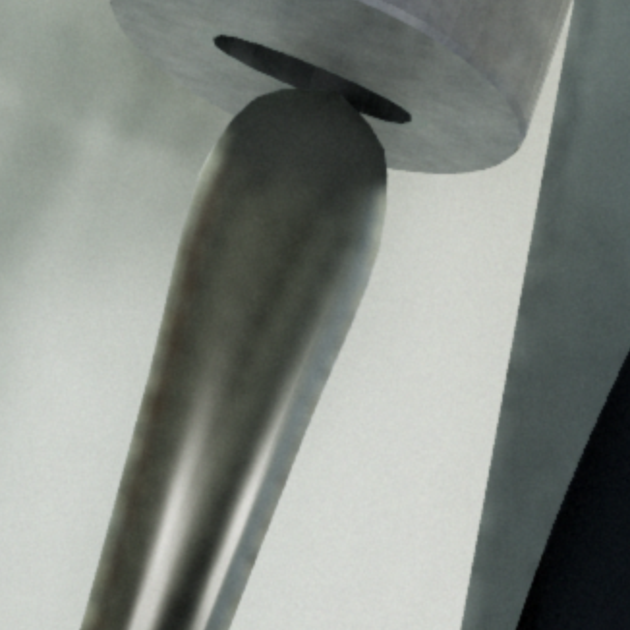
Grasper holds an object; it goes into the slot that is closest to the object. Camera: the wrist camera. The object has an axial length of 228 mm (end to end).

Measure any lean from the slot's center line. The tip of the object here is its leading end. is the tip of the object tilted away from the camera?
yes
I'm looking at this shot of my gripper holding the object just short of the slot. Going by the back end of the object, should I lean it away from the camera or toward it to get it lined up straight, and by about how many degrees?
Away from the camera, 13°
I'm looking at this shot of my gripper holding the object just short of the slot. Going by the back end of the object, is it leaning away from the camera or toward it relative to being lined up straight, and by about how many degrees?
Toward the camera, 13°
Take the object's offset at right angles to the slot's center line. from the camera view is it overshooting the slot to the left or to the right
to the right
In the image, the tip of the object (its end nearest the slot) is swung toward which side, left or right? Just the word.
left
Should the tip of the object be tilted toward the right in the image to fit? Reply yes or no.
yes
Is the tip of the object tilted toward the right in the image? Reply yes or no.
no
